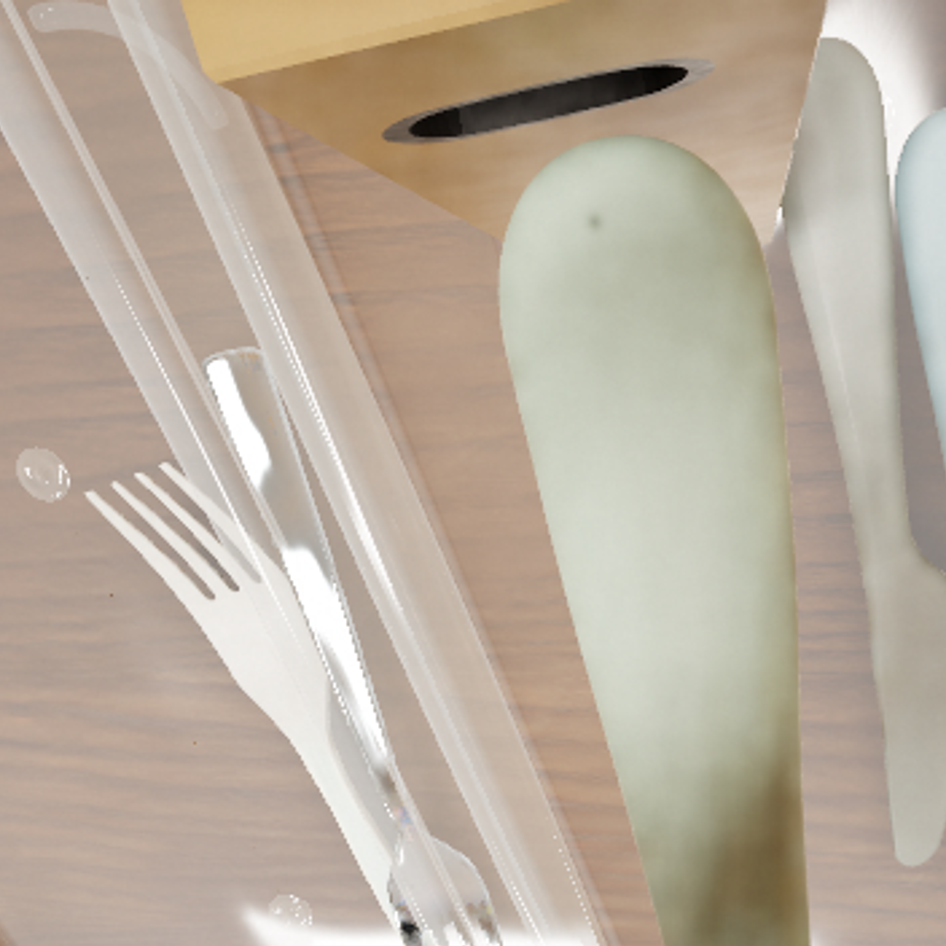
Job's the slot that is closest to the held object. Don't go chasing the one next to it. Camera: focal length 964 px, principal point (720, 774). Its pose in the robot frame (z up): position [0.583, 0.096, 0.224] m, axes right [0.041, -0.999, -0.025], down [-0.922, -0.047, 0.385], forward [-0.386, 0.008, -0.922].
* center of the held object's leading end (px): (606, 142)
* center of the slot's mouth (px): (547, 103)
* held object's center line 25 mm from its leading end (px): (660, 465)
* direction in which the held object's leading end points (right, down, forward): [-0.16, -0.97, -0.19]
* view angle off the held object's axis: 67°
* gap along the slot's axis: 4 mm
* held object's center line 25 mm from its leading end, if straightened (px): (668, 465)
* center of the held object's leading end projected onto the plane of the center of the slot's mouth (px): (595, 81)
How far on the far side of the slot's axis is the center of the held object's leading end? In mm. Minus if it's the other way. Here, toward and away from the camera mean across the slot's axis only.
-3
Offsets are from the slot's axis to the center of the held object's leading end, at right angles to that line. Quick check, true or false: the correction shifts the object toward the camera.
False
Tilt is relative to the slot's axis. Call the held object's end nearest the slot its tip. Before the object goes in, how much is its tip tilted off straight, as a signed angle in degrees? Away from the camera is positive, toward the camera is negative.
+11°
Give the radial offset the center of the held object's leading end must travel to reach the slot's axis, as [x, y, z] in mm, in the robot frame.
[-1.0, 4.3, -2.7]
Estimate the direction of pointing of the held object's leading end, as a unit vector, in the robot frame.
[0.96, 0.20, -0.19]
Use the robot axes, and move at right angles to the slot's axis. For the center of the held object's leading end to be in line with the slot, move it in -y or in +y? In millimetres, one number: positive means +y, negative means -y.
4
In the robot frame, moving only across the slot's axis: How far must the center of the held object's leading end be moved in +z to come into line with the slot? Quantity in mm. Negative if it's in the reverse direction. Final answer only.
-3
